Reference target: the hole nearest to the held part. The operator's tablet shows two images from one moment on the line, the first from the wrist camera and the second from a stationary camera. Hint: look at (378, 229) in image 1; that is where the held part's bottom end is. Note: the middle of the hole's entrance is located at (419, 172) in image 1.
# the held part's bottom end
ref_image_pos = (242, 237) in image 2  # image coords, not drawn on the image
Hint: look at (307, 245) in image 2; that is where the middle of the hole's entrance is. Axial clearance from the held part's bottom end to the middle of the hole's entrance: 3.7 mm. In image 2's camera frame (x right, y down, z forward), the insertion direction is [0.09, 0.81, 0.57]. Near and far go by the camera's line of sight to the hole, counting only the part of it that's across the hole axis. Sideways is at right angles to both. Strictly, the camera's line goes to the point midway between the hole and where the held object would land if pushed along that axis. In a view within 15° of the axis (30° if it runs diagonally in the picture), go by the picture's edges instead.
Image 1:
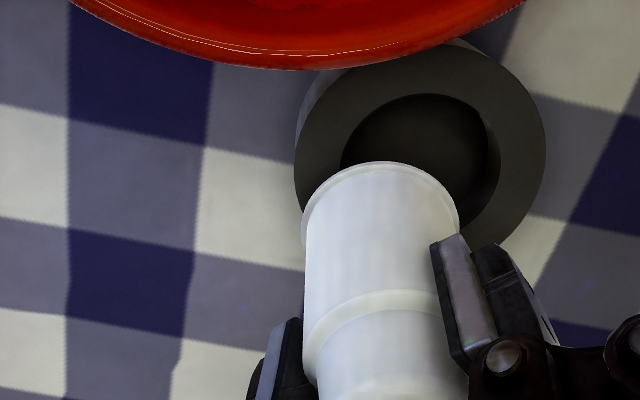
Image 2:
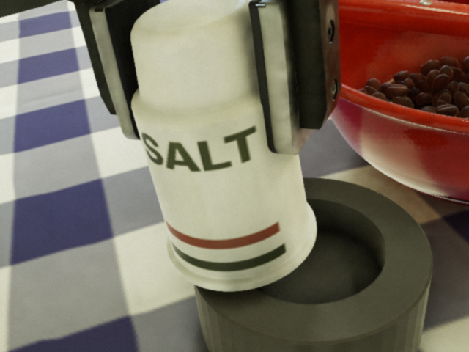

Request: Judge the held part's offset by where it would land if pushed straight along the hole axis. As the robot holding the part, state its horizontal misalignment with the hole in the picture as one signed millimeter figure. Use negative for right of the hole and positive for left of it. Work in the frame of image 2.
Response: +19.6 mm
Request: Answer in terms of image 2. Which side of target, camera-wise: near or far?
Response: Far.
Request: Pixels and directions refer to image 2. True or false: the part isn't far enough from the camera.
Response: False
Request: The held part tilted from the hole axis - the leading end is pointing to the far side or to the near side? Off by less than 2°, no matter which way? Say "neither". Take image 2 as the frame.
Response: neither
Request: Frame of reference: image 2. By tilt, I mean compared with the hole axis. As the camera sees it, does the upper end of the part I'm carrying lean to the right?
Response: No
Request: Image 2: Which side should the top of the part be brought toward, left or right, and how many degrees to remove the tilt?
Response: Right, 5°
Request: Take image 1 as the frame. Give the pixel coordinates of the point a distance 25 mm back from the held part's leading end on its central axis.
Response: (385, 283)
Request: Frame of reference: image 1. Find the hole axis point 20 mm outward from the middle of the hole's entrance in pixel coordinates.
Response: (434, 203)
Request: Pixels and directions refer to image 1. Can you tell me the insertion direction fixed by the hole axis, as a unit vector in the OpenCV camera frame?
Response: [-0.02, -0.43, 0.90]
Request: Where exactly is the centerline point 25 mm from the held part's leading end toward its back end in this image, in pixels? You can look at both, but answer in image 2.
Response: (226, 170)
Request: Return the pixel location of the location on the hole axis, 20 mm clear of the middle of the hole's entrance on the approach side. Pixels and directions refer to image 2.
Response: (307, 193)
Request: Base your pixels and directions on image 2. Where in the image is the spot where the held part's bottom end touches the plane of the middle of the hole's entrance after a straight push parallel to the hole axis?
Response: (243, 246)
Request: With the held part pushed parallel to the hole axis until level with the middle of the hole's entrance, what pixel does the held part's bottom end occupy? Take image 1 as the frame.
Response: (377, 223)
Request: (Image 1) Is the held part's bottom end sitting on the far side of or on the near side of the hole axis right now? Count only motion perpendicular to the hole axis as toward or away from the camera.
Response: far side
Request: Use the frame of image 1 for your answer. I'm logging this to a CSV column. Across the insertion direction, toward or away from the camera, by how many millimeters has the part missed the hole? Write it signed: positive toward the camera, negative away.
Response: -11.2
